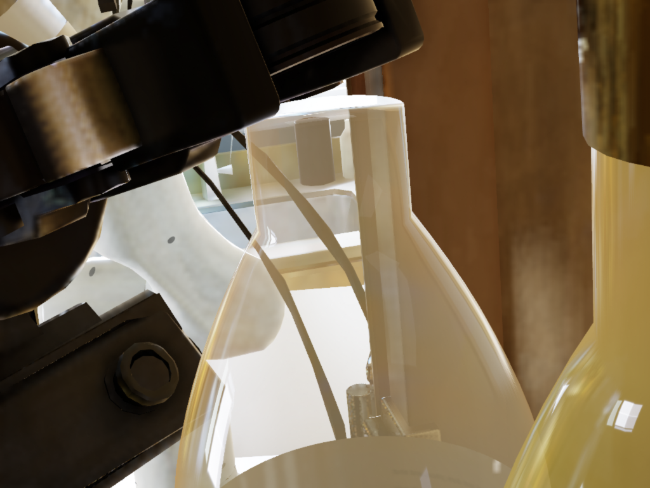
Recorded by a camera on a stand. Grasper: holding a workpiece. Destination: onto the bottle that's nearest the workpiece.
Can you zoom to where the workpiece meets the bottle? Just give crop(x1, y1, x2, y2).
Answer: crop(80, 0, 400, 320)
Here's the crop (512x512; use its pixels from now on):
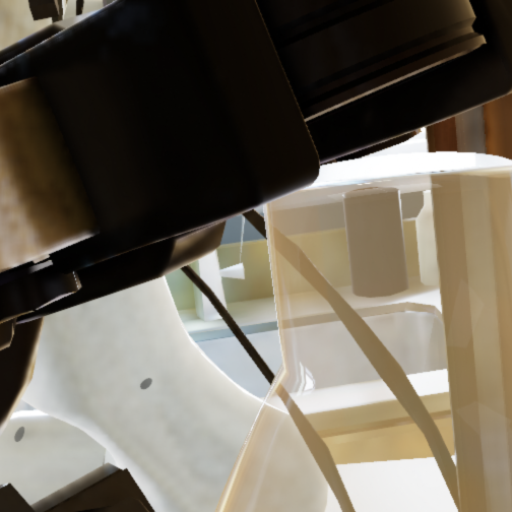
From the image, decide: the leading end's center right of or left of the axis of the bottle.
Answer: left
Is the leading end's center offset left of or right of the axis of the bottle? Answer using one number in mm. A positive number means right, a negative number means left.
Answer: -4
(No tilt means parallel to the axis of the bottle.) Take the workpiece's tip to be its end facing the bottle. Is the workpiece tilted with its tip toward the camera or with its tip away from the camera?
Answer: It's tilted 9.4° with its tip toward the camera.
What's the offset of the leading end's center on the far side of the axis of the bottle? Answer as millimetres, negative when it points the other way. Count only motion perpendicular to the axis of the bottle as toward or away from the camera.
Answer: 2
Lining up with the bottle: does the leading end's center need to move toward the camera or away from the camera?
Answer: toward
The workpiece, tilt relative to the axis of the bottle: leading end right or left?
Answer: right
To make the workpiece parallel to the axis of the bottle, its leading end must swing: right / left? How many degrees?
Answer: left, 17.4 deg
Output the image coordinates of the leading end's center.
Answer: (345, 106)
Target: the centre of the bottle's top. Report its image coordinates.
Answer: (389, 178)
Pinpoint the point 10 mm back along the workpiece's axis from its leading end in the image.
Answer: (304, 9)
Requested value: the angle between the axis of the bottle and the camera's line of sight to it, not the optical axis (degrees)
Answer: 78.7 deg
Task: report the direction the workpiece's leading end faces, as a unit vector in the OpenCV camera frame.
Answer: [0.39, 0.91, 0.15]
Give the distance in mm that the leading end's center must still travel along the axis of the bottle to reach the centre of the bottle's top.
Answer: 7 mm
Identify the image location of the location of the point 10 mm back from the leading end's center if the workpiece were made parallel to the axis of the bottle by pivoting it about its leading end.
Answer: (334, 1)
